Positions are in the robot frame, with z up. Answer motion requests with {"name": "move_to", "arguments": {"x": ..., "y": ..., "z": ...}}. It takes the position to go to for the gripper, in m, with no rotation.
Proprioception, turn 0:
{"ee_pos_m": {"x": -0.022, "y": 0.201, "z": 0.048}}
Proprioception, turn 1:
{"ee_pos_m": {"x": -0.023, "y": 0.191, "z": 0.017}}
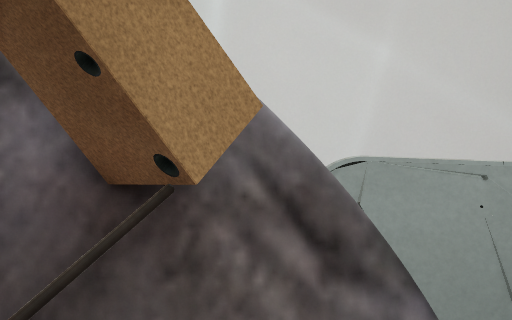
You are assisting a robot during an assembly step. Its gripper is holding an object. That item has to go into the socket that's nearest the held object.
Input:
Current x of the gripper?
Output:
-0.023 m
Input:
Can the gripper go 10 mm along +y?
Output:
{"name": "move_to", "arguments": {"x": -0.023, "y": 0.201, "z": 0.017}}
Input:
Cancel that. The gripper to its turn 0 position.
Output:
{"name": "move_to", "arguments": {"x": -0.022, "y": 0.201, "z": 0.048}}
